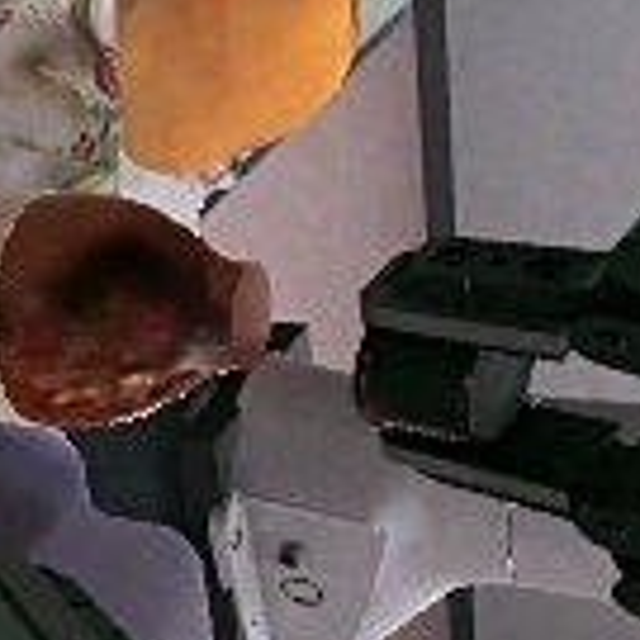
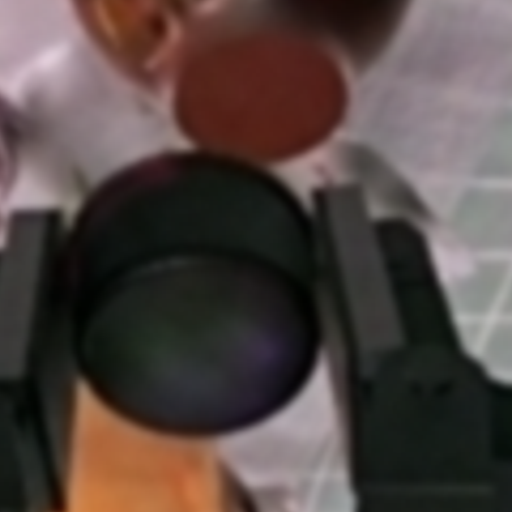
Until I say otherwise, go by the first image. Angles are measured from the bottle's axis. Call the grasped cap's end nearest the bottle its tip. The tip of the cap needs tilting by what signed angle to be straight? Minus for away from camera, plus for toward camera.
+11°

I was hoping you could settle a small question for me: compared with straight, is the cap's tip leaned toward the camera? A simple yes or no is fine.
No

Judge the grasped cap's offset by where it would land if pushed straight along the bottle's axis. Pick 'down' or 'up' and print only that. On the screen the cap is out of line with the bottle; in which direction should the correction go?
up

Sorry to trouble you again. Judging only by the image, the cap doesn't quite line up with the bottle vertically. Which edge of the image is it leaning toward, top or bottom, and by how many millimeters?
Bottom, 8.0 mm

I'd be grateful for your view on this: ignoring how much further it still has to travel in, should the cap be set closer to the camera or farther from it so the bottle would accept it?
closer

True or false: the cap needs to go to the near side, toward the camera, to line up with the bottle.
True

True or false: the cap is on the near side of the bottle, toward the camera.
False

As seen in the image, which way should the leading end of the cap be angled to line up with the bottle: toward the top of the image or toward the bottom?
bottom

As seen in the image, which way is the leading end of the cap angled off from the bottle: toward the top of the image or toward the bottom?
top

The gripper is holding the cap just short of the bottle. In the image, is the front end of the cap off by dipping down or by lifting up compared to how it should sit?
up
